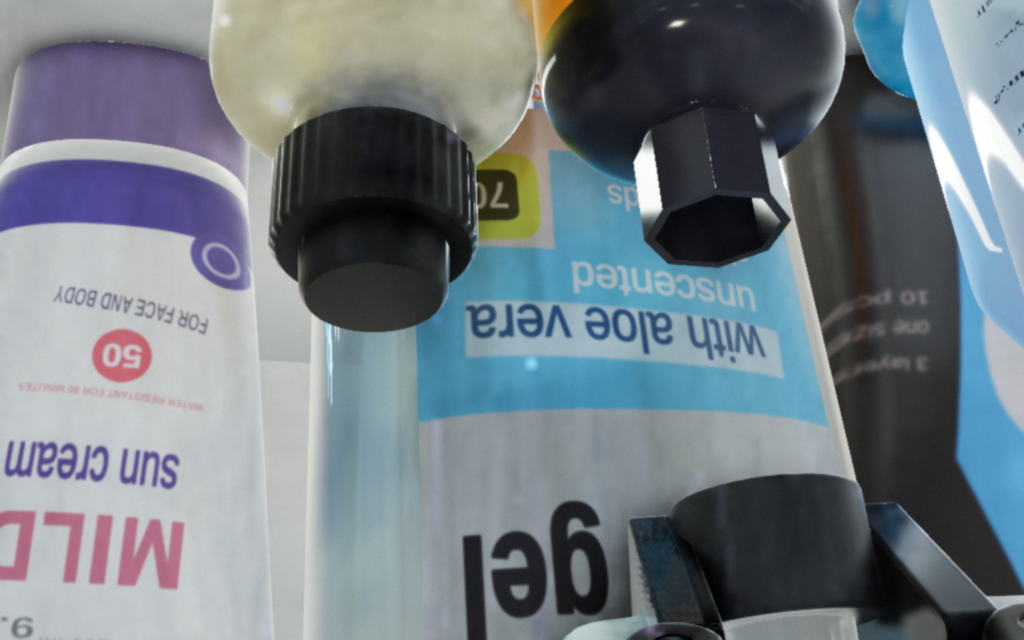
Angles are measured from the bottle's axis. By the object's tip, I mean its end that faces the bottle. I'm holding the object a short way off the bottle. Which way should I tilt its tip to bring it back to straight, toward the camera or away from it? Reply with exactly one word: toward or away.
away
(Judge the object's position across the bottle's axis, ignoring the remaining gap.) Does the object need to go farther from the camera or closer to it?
Closer to the camera, by 13 mm.
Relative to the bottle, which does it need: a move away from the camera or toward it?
toward
